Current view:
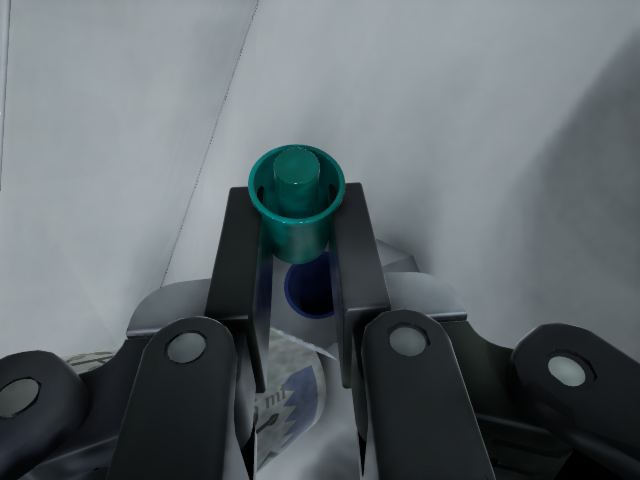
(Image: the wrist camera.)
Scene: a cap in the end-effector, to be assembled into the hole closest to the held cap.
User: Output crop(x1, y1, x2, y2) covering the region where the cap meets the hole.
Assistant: crop(160, 130, 410, 380)
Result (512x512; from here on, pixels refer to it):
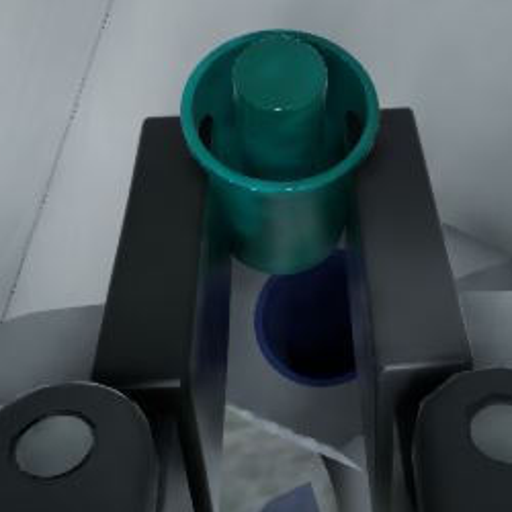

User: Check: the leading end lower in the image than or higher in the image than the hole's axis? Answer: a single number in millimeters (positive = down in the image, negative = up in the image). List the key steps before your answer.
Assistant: Leading end at (281, 218), hole at (323, 315)
Gap along the axis ≈ 29.1 mm
Pushed straight in, it lands at (325, 291)
Its miss has a component of 24.1 px up in the image
Scale that way ≈ 6.51 px/mm
Offset = 24.1 / 6.51 = 3.7 mm
Final answer: -3.7

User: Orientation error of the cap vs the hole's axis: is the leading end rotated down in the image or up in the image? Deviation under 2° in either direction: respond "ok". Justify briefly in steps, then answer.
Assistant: Leading end at (281, 218)
20 mm back along its center line: (280, 121)
If it were straight, that would be at (234, 141)
The difference has a component of 19.2 px up in the image
At about 9.07 px/mm, that's 19.2 / 9.07 = 2.1 mm
Its tail end leans asin(2.1 / 20) = 6° that way, so its leading end points down in the image
Final answer: down

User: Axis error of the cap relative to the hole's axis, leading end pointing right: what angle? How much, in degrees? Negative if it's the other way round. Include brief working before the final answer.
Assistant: Leading end at (281, 218)
20 mm back along its center line: (280, 121)
If it were straight, that would be at (234, 141)
The difference has a component of 44.0 px right
At about 9.93 px/mm, that's 44.0 / 9.93 = 4.4 mm
Its tail end leans asin(4.4 / 20) = 13° that way, so its leading end points left
Final answer: -13
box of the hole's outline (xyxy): [262, 255, 387, 378]
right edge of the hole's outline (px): (387, 312)
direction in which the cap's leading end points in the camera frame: [-0.04, 0.47, 0.88]
